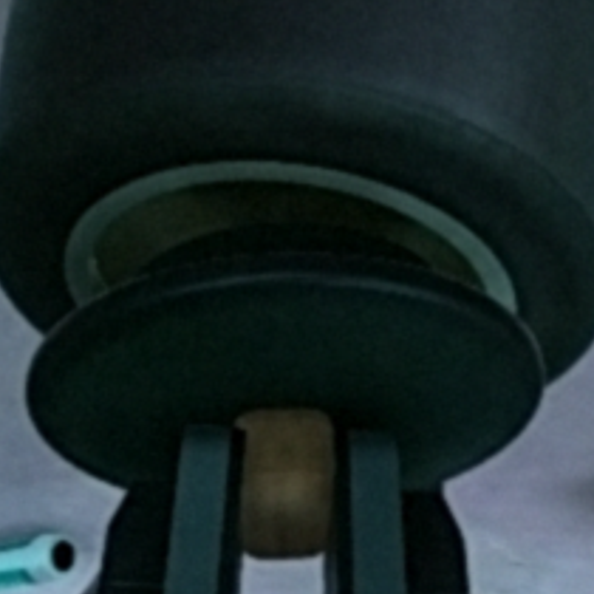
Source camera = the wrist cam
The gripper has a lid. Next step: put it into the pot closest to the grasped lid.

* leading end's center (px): (283, 318)
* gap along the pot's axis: 5.5 mm
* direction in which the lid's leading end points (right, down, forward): [-0.03, -0.77, 0.64]
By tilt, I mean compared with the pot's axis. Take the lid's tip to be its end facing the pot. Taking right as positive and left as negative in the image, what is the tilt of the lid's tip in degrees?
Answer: -9°
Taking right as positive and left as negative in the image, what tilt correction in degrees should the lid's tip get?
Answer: 9°
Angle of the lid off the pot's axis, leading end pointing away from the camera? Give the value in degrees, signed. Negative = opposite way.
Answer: 1
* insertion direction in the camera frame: [0.12, -0.76, 0.64]
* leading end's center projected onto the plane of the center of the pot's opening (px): (289, 282)
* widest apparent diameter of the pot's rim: 404 px
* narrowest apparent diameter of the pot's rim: 214 px
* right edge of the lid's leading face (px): (447, 321)
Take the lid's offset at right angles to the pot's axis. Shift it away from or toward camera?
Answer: Away
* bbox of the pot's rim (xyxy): [88, 180, 490, 401]
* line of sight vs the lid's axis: 59 degrees
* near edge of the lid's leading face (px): (297, 219)
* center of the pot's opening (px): (286, 306)
